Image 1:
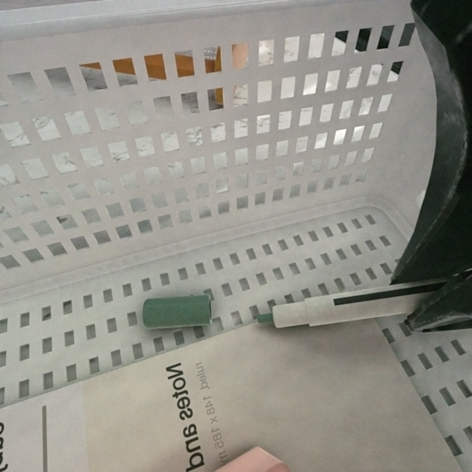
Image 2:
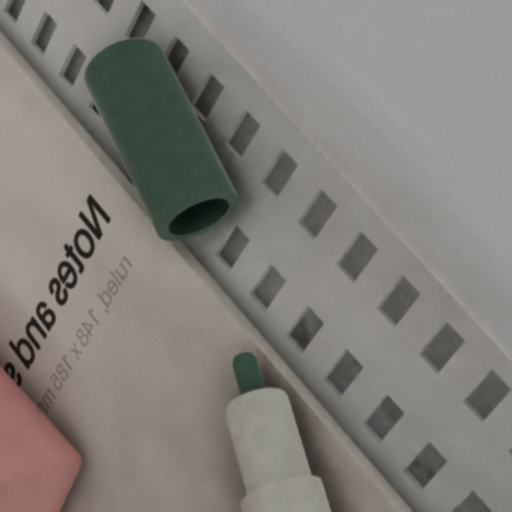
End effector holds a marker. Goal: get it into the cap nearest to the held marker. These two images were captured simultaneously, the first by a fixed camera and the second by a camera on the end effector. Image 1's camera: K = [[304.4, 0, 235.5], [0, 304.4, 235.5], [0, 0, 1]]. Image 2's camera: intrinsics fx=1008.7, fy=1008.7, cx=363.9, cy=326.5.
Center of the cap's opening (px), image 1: (210, 309)
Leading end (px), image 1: (257, 319)
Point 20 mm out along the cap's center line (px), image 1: (252, 306)
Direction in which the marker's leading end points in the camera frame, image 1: [-0.96, 0.19, 0.18]
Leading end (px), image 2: (242, 354)
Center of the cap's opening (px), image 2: (199, 217)
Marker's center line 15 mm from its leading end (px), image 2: (267, 442)
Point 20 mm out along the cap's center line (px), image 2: (254, 328)
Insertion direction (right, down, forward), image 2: [-0.45, -0.86, 0.22]
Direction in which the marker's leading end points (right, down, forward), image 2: [-0.30, -0.86, 0.42]
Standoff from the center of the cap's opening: 21.5 mm
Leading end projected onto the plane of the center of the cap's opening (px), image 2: (185, 237)
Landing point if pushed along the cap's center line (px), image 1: (210, 322)
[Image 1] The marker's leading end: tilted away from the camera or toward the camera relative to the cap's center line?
Away
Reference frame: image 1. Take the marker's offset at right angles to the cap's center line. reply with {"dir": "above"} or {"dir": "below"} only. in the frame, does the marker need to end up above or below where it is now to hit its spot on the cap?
{"dir": "above"}
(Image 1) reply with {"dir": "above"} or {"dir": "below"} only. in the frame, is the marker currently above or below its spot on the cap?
{"dir": "below"}
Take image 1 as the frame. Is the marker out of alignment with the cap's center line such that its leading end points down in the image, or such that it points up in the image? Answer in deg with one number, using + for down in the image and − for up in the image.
4
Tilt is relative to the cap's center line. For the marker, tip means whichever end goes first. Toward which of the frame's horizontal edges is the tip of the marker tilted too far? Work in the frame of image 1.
Toward the bottom edge
